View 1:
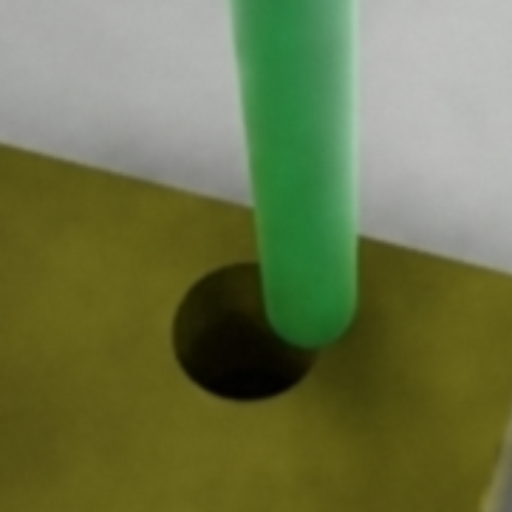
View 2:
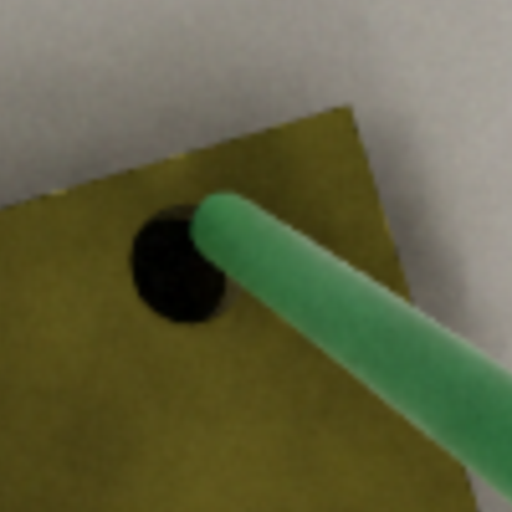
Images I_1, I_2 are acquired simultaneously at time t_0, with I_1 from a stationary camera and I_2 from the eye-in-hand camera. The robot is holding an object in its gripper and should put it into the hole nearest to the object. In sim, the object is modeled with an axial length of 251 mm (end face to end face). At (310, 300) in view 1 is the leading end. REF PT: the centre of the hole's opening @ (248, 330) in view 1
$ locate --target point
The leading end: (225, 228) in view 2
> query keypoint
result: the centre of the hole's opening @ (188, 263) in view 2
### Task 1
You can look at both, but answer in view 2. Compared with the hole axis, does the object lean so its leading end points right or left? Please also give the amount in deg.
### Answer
left, 8.2 deg
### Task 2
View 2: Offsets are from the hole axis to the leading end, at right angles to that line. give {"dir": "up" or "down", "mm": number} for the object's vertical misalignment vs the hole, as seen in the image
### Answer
{"dir": "up", "mm": 3.8}
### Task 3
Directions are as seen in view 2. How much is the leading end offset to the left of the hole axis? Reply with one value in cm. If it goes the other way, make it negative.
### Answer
-0.37
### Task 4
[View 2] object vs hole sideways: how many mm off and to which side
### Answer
3.7 mm, right
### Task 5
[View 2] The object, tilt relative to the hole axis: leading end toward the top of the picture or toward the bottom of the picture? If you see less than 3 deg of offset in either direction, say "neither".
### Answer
up
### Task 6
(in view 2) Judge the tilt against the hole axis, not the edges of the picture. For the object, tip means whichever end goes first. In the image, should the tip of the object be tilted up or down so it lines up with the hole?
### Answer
down
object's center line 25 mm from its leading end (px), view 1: (304, 219)
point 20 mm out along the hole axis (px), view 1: (247, 198)
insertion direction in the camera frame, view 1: [-0.06, 0.61, 0.79]
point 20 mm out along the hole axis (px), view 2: (208, 251)
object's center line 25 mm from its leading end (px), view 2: (288, 275)
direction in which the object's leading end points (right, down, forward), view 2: [-0.33, -0.11, 0.94]
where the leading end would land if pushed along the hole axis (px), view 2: (221, 230)
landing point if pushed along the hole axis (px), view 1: (310, 319)
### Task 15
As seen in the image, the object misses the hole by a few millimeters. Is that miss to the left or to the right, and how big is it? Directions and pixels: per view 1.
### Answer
To the right, 5.1 mm
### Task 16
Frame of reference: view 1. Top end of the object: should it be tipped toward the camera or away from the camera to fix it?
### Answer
away
